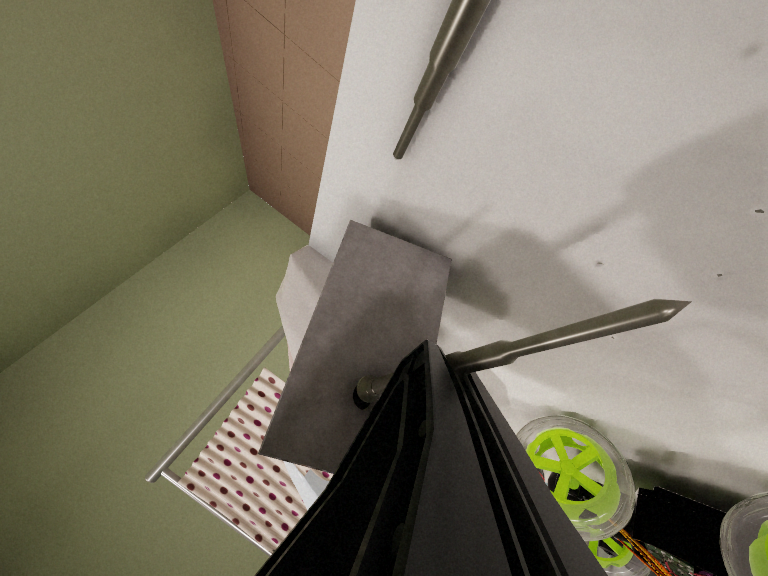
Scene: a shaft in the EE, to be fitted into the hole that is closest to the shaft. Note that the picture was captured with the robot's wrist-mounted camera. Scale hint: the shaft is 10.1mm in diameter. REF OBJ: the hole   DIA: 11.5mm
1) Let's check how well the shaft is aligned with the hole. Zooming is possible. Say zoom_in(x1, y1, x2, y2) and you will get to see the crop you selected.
zoom_in(300, 330, 400, 430)
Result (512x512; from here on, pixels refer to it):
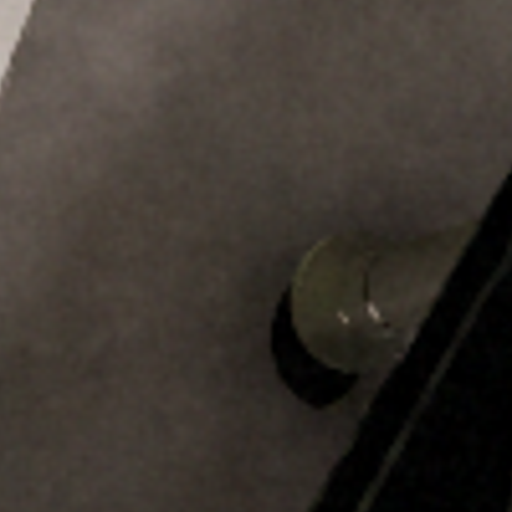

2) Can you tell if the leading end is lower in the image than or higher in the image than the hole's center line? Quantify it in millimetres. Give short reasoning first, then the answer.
Leading end at (349, 301), hole at (341, 335)
Gap along the axis ≈ 5.5 mm
Pushed straight in, it lands at (334, 306)
Its miss has a component of 28.8 px toward the top of the picture
Scale that way ≈ 13.1 px/mm
Offset = 28.8 / 13.1 = 2.2 mm
Answer: higher, 2.2 mm

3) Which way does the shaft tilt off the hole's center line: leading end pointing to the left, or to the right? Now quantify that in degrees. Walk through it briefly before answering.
Leading end at (349, 301)
10 mm back along its center line: (400, 288)
If it were straight, that would be at (378, 293)
The difference has a component of 22.4 px to the right
At about 13.45 px/mm, that's 22.4 / 13.45 = 1.7 mm
Its rear end leans asin(1.7 / 10) = 10° that way, so its leading end points to the left
Answer: left, 10°

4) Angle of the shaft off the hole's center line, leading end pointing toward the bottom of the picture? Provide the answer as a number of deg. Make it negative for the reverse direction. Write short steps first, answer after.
Leading end at (349, 301)
10 mm back along its center line: (400, 288)
If it were straight, that would be at (378, 293)
The difference has a component of 5.7 px toward the top of the picture
At about 14.59 px/mm, that's 5.7 / 14.59 = 0.4 mm
Its rear end leans asin(0.4 / 10) = 2° that way, so its leading end points toward the bottom of the picture
Answer: 2

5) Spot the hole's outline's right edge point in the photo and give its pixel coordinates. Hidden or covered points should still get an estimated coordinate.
(411, 336)

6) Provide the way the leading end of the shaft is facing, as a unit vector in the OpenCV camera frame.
[-0.42, 0.39, 0.82]
